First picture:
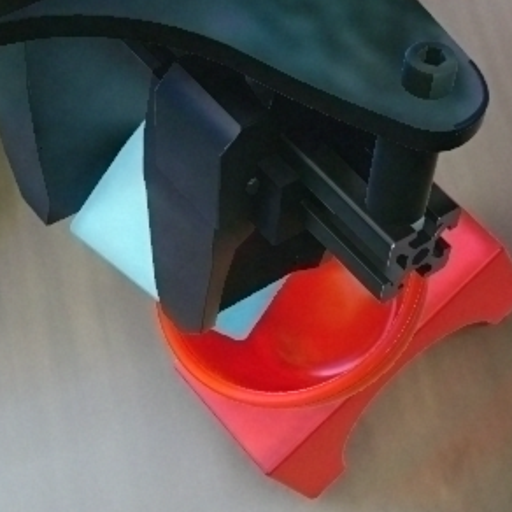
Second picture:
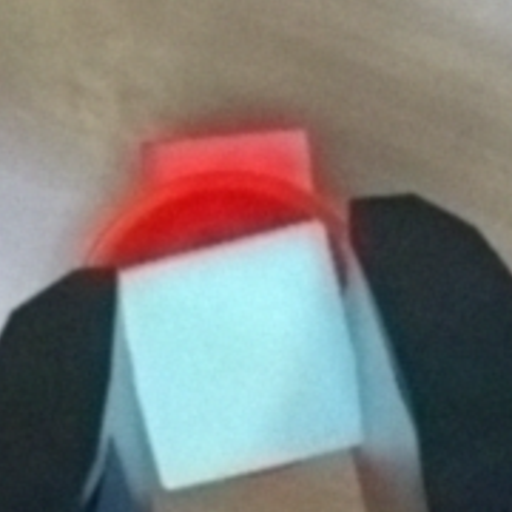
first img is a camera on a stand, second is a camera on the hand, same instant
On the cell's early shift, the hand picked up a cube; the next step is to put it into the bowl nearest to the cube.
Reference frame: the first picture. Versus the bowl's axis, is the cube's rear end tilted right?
No

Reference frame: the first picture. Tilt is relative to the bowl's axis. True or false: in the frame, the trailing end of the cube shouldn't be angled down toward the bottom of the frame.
True

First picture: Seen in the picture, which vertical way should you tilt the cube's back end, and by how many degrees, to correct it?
Up, 4°
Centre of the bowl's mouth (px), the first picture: (285, 265)
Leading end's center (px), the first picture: (235, 242)
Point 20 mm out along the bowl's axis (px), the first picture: (242, 223)
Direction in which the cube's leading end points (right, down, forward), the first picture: [0.41, 0.24, 0.88]
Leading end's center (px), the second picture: (243, 333)
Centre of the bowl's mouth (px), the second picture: (228, 332)
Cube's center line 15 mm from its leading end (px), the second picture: (242, 349)
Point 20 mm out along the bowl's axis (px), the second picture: (224, 371)
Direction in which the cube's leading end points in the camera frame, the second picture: [0.08, -0.08, 0.99]
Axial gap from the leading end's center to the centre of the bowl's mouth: 13 mm
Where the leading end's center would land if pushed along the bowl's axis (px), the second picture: (244, 312)
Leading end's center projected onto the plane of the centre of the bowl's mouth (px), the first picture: (263, 267)

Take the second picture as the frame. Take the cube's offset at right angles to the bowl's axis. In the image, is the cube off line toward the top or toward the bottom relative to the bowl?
Toward the top

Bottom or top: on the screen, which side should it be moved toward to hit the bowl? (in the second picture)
bottom
